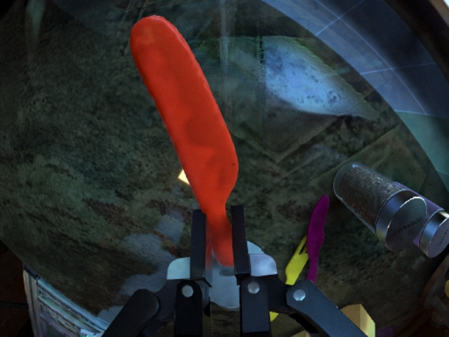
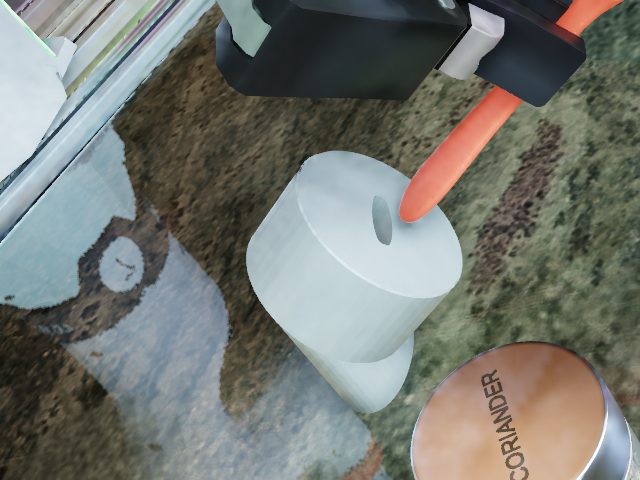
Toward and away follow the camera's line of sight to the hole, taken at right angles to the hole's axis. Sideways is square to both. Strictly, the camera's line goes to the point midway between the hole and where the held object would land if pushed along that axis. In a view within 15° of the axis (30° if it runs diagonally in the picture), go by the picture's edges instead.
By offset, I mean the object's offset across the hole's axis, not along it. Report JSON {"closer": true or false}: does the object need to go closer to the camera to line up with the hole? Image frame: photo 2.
{"closer": true}

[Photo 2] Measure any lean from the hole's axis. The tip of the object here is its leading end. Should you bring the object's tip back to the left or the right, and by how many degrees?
The right, 3°

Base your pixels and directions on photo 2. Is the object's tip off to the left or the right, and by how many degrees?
The left, 3°

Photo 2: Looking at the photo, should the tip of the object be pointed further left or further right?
It should be pointed further right.

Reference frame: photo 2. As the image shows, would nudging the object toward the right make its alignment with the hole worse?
Yes
